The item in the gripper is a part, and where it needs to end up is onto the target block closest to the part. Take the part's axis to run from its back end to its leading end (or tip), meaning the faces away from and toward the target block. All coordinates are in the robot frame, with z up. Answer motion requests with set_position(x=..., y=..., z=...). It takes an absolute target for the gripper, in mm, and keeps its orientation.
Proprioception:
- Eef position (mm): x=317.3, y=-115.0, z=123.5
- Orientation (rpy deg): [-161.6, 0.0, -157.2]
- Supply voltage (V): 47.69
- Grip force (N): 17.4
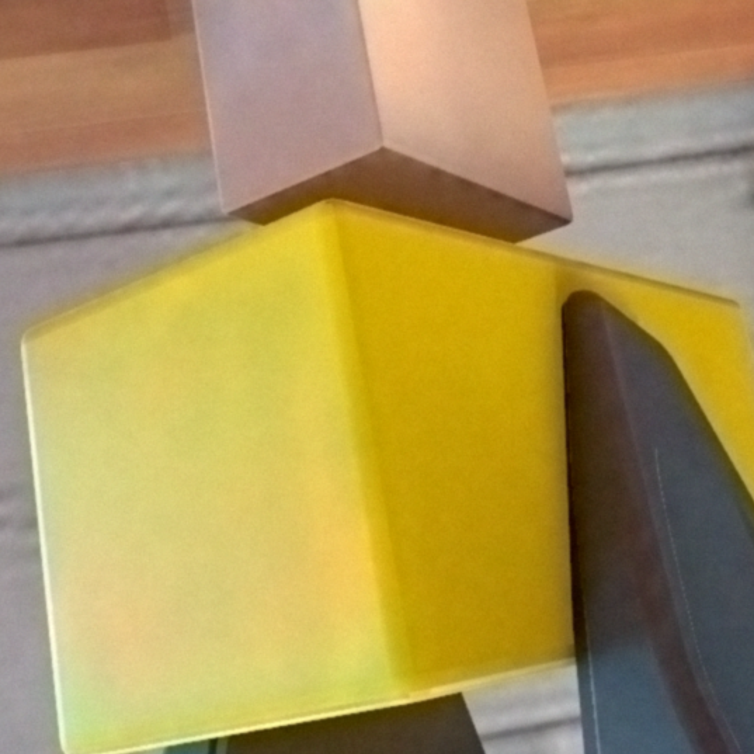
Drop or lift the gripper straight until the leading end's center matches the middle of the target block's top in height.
set_position(x=317.3, y=-115.0, z=116.2)
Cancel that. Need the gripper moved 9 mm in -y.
set_position(x=317.3, y=-124.0, z=123.5)
